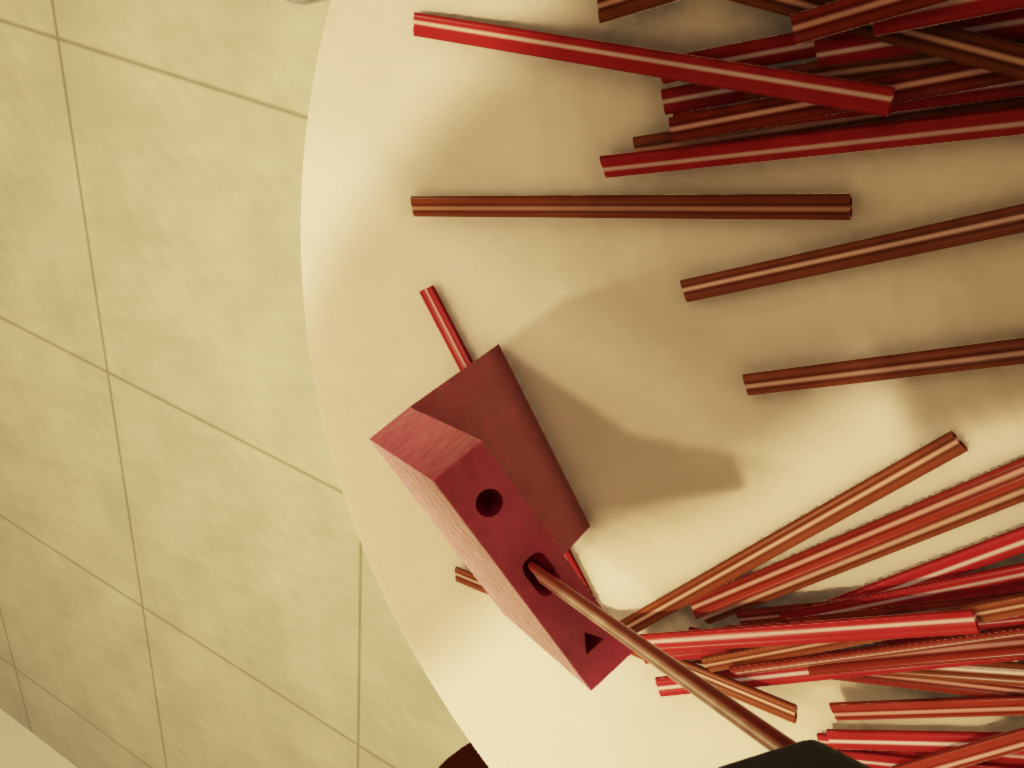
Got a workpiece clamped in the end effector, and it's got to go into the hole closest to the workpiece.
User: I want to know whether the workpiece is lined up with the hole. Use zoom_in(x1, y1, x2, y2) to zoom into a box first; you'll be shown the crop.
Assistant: zoom_in(480, 490, 630, 640)
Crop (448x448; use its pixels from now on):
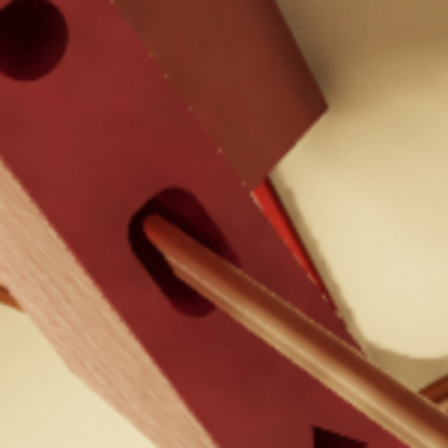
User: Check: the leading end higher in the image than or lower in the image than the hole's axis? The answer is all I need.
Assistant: higher
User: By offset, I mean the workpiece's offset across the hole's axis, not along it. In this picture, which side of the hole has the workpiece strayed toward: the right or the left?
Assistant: It has strayed toward the left.
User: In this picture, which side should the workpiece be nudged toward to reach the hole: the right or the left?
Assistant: It should be nudged toward the right.
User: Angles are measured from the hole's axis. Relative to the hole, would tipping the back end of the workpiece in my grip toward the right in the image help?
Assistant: Yes
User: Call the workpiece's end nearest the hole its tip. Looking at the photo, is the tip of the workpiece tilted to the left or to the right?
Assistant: To the right.
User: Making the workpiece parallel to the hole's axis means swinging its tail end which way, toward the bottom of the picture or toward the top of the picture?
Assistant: down
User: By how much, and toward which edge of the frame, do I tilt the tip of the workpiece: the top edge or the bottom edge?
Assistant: 4.1° toward the top edge
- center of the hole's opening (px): (185, 252)
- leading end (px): (171, 248)
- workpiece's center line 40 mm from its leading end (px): (381, 397)
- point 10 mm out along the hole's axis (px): (240, 291)
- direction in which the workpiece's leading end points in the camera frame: [-0.29, -0.04, 0.96]
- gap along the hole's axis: 7.4 mm
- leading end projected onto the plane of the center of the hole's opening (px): (131, 220)
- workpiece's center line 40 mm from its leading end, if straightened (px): (435, 436)
